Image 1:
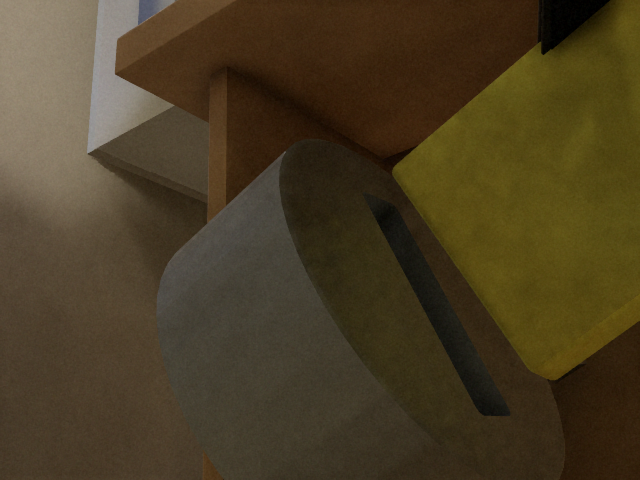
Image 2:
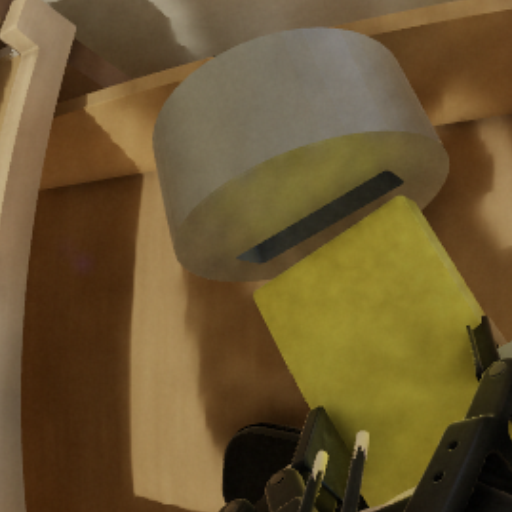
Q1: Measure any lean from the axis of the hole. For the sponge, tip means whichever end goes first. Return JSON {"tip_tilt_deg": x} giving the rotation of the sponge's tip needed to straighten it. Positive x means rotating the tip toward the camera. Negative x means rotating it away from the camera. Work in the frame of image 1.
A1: {"tip_tilt_deg": -8.8}
